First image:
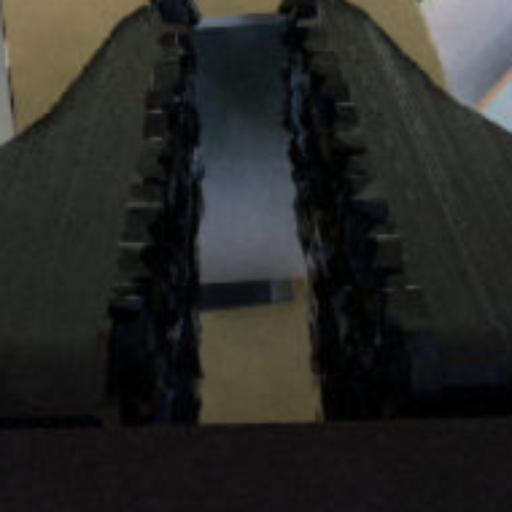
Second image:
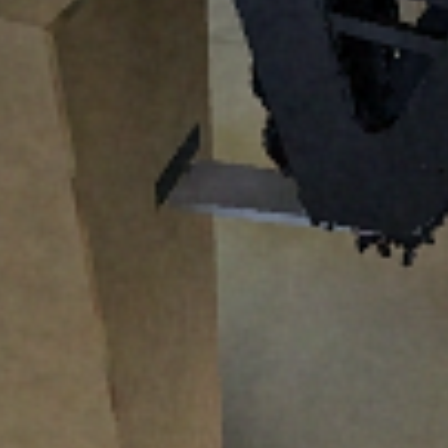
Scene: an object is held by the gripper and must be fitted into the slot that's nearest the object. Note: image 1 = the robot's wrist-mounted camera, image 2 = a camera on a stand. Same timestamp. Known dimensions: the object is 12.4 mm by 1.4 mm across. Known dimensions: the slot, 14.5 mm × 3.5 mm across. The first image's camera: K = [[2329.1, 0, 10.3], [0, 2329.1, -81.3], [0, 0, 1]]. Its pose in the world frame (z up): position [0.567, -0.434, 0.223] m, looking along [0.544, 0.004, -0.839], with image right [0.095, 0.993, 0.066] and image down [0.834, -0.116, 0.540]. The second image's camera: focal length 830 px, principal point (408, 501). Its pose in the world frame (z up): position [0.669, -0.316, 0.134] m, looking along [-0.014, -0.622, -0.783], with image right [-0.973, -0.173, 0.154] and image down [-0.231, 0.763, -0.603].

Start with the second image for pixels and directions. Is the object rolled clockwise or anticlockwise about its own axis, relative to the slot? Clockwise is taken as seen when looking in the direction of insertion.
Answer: Clockwise
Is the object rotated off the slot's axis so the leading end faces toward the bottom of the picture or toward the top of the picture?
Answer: Down
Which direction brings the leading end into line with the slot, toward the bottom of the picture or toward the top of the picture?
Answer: Up
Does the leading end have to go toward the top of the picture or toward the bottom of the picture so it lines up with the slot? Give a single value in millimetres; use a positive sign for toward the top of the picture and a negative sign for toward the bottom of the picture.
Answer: +2.3
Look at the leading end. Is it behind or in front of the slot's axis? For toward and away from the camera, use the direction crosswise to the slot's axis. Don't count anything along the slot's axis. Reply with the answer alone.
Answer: In front
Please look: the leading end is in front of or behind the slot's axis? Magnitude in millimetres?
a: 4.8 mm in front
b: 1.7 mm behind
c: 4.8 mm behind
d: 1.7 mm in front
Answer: a
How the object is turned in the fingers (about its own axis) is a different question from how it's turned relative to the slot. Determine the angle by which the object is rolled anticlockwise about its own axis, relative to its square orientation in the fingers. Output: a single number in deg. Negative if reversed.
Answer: +2
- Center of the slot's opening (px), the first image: (194, 296)
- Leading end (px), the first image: (253, 276)
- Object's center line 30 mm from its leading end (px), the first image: (241, 29)
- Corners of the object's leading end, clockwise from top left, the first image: (182, 274), (322, 265), (324, 277), (183, 287)
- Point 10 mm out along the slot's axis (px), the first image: (188, 211)
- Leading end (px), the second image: (181, 183)
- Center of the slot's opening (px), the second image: (178, 164)
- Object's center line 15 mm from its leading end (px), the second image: (288, 196)
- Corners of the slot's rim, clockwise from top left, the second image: (195, 127), (196, 150), (161, 203), (159, 179)
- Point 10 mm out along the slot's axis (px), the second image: (247, 181)
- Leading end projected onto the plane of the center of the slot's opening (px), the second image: (165, 179)
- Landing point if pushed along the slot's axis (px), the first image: (254, 295)
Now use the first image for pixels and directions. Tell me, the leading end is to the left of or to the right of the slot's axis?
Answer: Right
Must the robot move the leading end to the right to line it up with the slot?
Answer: No
